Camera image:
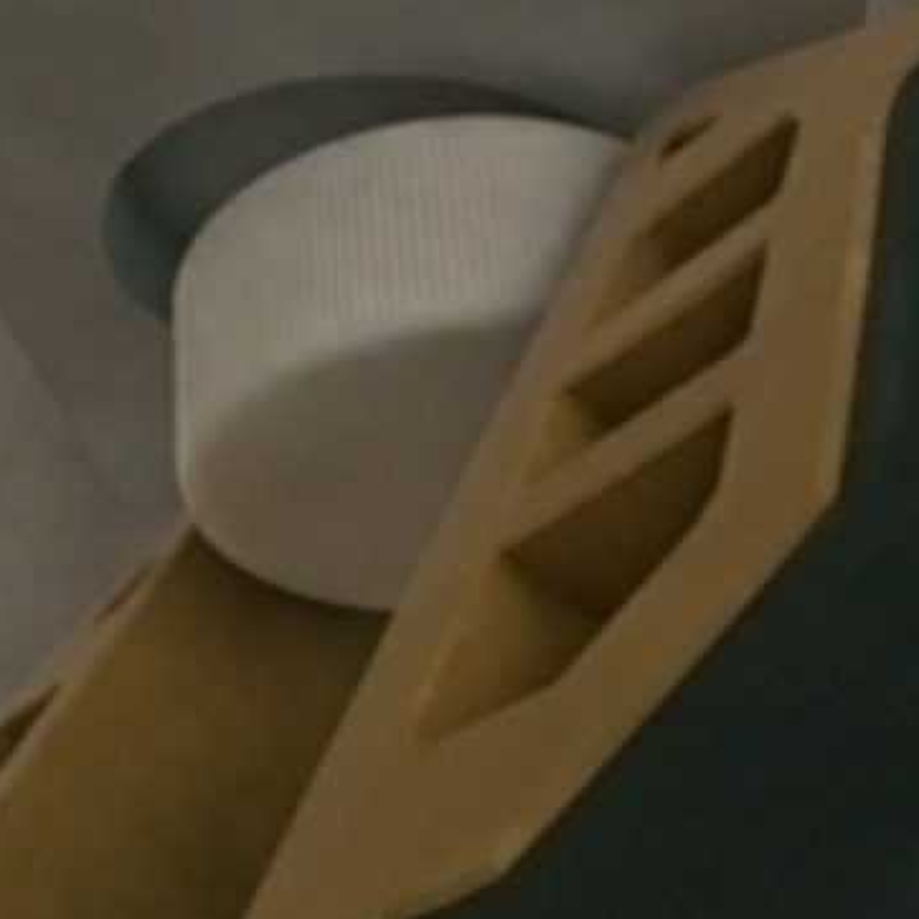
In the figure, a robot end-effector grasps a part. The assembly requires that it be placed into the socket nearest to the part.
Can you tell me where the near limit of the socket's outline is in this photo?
(369, 73)
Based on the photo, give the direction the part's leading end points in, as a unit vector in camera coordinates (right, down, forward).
[-0.15, -0.73, 0.67]
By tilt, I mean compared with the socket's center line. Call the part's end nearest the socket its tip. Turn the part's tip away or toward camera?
toward
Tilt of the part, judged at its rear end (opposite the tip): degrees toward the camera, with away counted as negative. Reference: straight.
6°
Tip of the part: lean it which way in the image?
Right
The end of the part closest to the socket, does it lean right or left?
It leans left.
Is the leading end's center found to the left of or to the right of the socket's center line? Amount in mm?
right, 4.8 mm
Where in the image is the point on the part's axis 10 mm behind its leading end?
(471, 438)
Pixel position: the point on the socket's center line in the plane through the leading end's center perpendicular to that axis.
(380, 305)
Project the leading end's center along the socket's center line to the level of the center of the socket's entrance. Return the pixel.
(452, 249)
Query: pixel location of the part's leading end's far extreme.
(456, 451)
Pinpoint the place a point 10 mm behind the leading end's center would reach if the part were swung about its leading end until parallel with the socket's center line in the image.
(461, 447)
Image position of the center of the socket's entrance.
(379, 247)
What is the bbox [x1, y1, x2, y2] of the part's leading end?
[177, 115, 727, 452]
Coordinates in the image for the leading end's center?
(455, 307)
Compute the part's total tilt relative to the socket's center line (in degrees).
7 degrees
